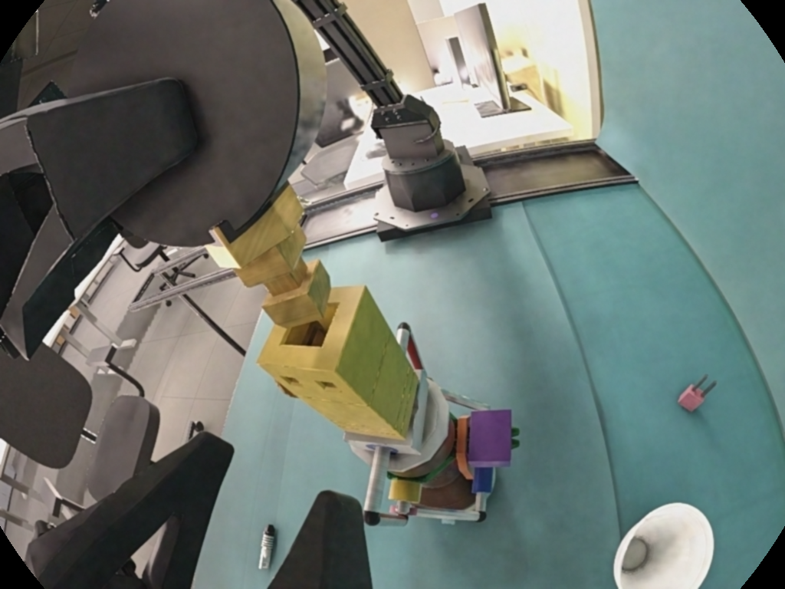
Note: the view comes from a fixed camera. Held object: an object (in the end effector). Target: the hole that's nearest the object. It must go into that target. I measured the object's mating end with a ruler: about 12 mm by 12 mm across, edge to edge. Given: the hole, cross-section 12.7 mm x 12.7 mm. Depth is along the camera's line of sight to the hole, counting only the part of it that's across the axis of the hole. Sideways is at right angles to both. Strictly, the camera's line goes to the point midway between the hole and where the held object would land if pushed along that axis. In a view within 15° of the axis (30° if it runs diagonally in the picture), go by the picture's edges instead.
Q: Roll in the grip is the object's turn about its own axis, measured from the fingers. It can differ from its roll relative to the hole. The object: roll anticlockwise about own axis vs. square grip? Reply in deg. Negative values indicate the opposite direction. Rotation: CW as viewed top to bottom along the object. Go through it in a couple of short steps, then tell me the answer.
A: Across its bottom, its midline runs from (289, 314) to (330, 302)
Square in the fingers, that would run from (290, 312) to (329, 305)
So it's rolled about 8° anticlockwise
Answer: 8
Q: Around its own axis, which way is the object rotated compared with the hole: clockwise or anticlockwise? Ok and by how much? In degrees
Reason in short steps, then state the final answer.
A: Across its bottom, its midline runs from (289, 314) to (330, 302)
Matched to the hole, that would run from (291, 310) to (328, 307)
So it's rolled about 15° anticlockwise
Answer: 15° anticlockwise
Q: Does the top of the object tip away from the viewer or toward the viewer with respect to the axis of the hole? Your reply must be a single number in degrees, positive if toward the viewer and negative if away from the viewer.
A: -7
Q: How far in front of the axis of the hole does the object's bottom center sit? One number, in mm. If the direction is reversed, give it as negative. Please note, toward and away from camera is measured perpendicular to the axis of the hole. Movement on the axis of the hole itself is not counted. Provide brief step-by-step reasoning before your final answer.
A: Bottom at (309, 308), hole at (309, 324)
Gap along the axis ≈ 9.1 mm
Pushed straight in, it lands at (327, 331)
Its miss has a component of 17.5 px toward the viewer
Scale that way ≈ 2.61 px/mm
Offset = 17.5 / 2.61 = 6.7 mm
Answer: 6.7
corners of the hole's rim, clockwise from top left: (299, 305), (337, 303), (321, 346), (281, 344)
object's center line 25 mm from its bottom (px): (248, 217)
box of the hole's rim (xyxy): [281, 303, 337, 346]
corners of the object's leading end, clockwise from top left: (295, 299), (333, 287), (325, 320), (283, 331)
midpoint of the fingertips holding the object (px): (222, 77)
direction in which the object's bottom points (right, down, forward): [0.35, 0.72, 0.59]
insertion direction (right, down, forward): [0.32, 0.65, 0.69]
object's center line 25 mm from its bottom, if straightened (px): (245, 223)
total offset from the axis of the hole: 7.1 mm
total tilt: 7°
